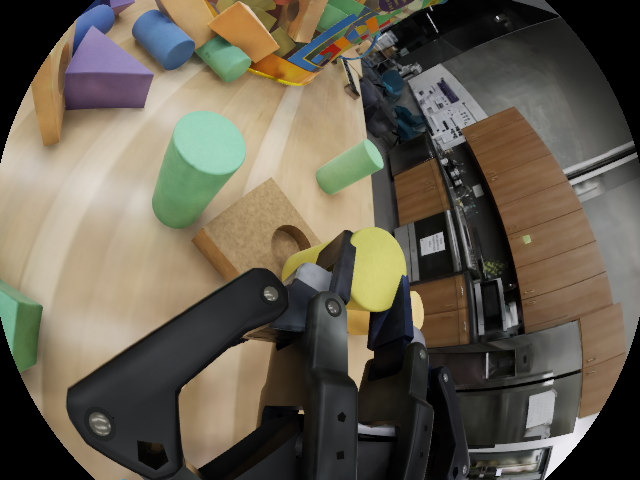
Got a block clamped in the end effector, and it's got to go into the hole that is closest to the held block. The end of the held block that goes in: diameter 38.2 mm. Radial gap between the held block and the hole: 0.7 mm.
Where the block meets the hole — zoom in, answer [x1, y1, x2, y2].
[220, 140, 430, 350]
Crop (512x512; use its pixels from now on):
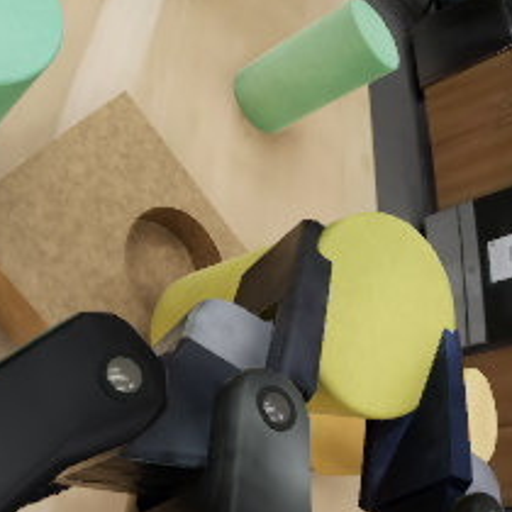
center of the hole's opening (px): (178, 267)
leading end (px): (210, 335)
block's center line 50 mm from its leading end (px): (312, 325)
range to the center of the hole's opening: 17.0 cm
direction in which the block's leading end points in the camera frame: [-0.48, 0.19, 0.85]
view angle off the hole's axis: 43°
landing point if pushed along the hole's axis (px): (192, 340)
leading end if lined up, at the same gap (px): (195, 260)
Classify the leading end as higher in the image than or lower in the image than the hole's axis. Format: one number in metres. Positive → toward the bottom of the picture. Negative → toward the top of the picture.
0.0225
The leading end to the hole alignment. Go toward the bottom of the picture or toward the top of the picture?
up
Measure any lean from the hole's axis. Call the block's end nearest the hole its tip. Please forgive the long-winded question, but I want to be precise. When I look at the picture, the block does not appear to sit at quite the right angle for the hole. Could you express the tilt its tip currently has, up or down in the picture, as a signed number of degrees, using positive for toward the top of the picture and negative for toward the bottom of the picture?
+2°
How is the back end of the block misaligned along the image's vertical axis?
Tilted down
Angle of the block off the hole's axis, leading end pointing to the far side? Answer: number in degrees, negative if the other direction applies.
18
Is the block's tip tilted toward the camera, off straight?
No.
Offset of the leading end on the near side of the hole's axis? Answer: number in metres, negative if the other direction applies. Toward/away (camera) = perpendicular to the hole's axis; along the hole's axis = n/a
0.0038
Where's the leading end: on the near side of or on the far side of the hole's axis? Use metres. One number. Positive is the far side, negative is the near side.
-0.0038
